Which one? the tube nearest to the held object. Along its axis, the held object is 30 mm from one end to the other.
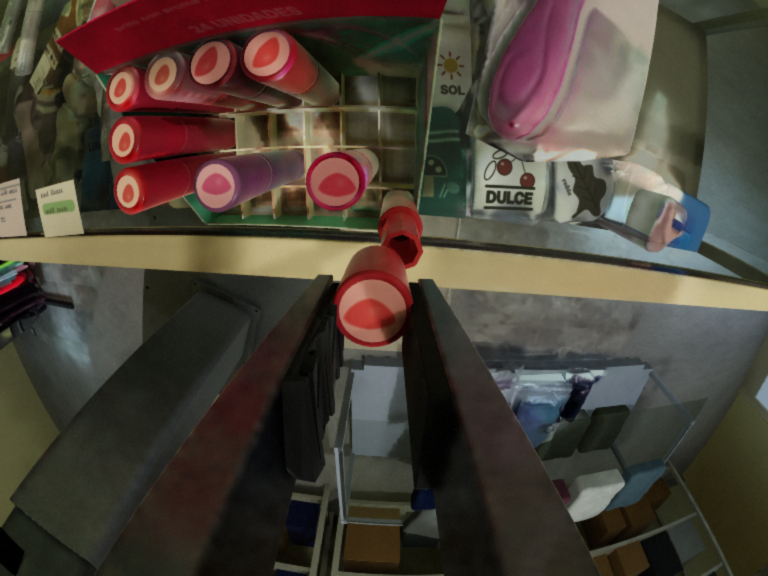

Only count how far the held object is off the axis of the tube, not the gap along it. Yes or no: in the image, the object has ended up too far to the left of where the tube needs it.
Yes
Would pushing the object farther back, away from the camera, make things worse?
Yes
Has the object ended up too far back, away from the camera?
Yes
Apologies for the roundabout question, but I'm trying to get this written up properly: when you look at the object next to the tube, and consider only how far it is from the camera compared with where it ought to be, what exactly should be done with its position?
Move it closer to the camera
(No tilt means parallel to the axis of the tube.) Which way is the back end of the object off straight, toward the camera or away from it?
Toward the camera, by 7°.
